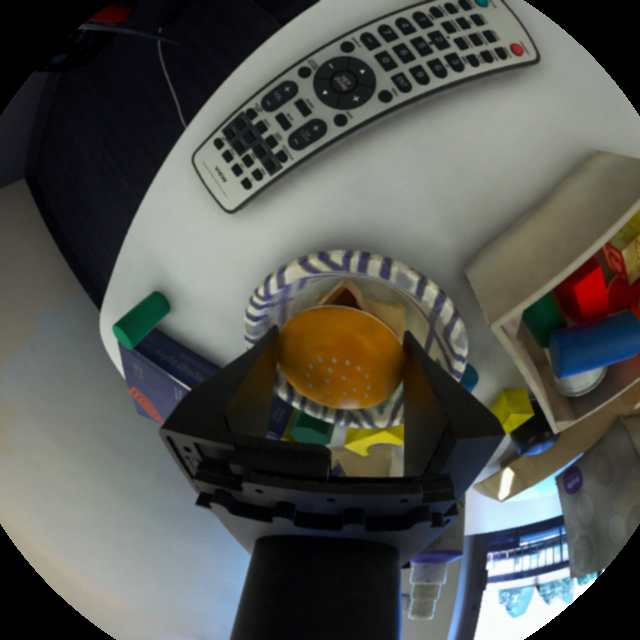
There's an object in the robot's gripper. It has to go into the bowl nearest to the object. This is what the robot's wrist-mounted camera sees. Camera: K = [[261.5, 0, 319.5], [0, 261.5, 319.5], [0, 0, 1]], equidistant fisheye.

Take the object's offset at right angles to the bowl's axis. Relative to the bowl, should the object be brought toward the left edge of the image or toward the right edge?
It should be brought toward the right edge.

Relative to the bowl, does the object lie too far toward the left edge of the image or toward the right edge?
It lies too far toward the left edge.

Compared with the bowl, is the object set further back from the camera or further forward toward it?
Further forward
